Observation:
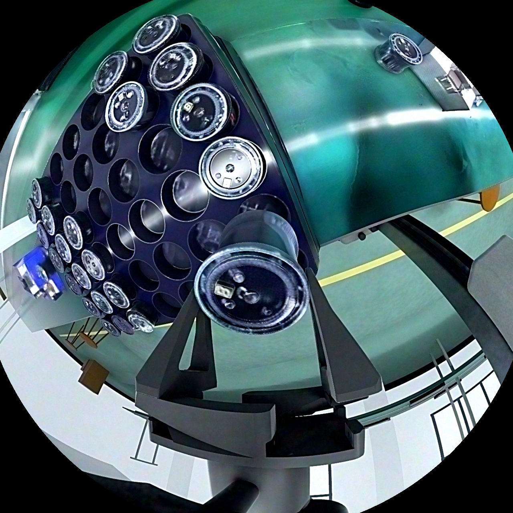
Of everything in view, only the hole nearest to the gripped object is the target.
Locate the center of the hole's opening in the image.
(262, 220)
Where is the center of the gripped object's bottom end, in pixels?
(258, 246)
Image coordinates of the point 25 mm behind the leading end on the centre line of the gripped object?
(256, 260)
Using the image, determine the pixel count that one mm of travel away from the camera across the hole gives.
0.7
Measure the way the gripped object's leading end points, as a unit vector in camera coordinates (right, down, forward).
[0.08, -0.50, 0.86]
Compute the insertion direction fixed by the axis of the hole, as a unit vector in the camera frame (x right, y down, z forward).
[0.07, -0.50, 0.86]
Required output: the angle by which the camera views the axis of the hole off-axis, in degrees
19
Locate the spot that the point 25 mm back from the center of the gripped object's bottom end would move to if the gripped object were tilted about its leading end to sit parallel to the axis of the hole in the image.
(257, 260)
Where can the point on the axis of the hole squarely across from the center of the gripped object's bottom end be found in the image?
(258, 251)
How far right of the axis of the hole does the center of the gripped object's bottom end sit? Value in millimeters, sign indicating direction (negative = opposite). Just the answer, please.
-0.6
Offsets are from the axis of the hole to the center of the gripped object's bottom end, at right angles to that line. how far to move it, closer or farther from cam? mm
farther, 5.4 mm
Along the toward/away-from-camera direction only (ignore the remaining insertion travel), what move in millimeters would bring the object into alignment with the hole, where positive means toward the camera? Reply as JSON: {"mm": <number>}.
{"mm": -5.4}
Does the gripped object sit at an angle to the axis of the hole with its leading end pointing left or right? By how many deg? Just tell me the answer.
1 degree right
